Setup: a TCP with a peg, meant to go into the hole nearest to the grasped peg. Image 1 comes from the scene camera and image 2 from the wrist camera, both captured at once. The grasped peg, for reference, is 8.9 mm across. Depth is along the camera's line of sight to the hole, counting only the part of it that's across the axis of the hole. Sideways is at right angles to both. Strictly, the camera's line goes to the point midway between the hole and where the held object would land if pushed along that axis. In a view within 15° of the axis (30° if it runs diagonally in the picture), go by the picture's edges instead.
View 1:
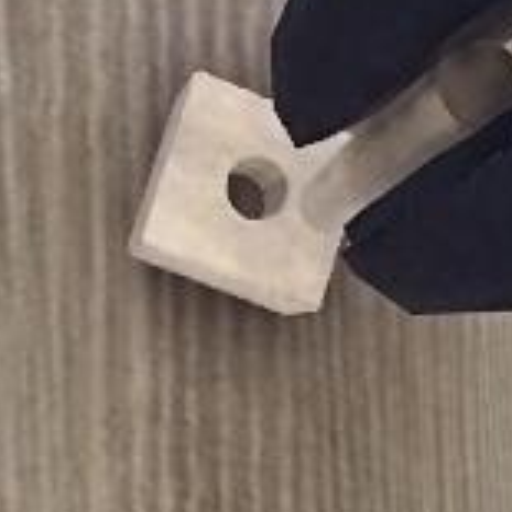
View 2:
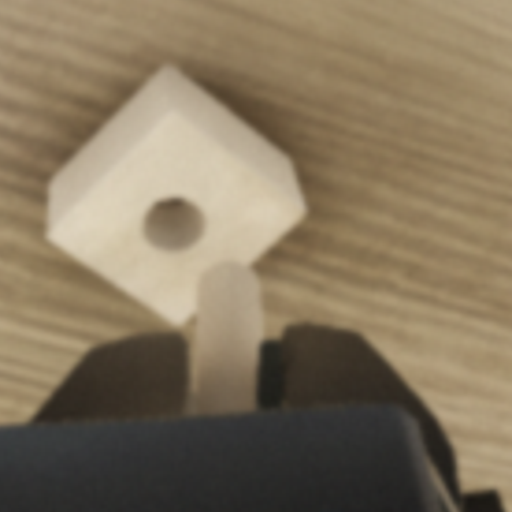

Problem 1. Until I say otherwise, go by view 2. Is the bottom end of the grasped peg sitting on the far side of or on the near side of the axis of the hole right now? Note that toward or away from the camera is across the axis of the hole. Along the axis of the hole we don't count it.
Near side

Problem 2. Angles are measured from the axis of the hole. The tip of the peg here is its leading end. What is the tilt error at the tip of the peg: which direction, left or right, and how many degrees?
Right, 5°

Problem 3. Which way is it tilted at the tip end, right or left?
right
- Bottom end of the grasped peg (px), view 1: (328, 203)
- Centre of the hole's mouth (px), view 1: (258, 188)
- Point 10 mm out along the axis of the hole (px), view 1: (276, 176)
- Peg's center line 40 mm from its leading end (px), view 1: (453, 107)
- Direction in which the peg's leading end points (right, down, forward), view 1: [-0.20, 0.13, 0.97]
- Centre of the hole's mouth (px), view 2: (174, 226)
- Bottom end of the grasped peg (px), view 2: (228, 284)
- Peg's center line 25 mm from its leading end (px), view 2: (230, 400)
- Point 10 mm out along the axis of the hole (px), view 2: (178, 262)
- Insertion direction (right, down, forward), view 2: [-0.08, -0.40, 0.92]
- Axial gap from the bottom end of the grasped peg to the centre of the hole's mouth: 19.2 mm
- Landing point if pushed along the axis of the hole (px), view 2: (216, 213)
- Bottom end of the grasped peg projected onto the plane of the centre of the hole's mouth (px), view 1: (287, 221)

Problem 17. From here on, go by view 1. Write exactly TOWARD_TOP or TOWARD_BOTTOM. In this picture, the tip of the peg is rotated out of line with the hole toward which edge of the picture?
TOWARD_BOTTOM
